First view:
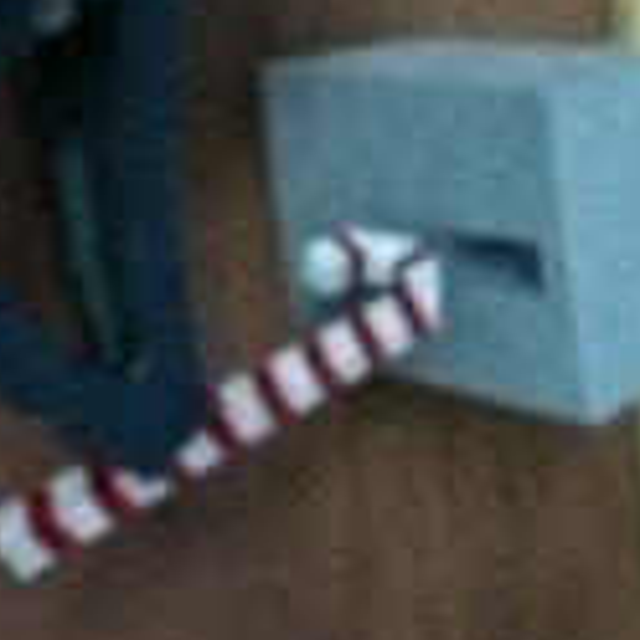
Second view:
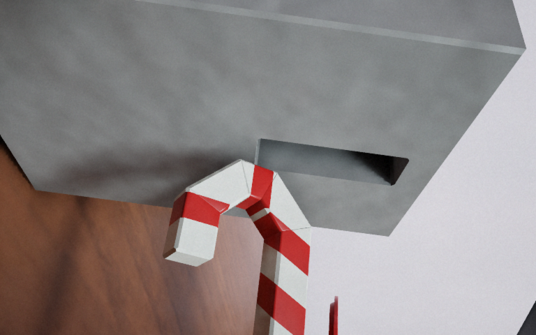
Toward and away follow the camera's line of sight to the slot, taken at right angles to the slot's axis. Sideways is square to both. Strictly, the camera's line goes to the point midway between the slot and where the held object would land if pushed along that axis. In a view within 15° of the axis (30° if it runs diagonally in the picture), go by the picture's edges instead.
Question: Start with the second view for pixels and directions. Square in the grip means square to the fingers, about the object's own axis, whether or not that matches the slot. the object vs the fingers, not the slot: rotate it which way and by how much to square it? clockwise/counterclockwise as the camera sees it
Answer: counterclockwise, 26°

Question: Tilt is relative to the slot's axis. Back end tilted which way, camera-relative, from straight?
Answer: Away from the camera.

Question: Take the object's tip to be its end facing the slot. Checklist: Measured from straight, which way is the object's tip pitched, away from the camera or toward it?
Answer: The tip is pitched 6° toward the camera.

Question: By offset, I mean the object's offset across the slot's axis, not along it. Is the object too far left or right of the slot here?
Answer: left

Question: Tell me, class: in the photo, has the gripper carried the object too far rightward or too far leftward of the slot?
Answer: It has carried it too far leftward.

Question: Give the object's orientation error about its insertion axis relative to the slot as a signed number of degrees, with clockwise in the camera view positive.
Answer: 25°

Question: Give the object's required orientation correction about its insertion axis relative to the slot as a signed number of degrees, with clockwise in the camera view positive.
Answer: -25°

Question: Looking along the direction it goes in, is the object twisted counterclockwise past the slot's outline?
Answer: No.
